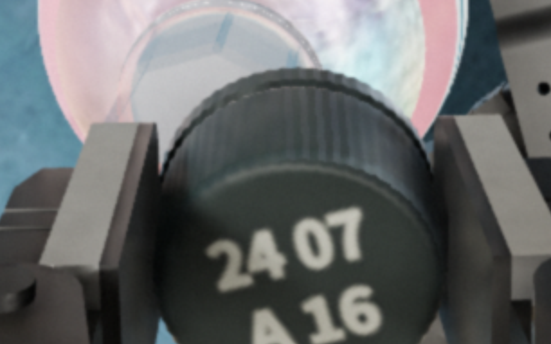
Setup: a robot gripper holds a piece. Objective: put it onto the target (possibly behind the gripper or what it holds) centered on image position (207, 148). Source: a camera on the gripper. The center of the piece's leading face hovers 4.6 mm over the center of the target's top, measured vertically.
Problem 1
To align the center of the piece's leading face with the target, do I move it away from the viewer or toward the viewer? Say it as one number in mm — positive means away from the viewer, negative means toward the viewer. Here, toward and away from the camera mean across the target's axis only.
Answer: -0.5

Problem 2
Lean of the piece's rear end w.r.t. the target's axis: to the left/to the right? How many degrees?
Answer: 6° right

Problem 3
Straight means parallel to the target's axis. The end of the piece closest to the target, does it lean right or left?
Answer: It leans left.

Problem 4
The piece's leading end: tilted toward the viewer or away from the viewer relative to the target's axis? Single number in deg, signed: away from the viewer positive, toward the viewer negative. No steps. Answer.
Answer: -7

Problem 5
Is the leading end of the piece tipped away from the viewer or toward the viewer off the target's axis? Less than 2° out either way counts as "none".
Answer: toward
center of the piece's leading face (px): (296, 188)
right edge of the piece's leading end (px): (428, 211)
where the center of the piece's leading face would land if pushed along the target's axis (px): (298, 173)
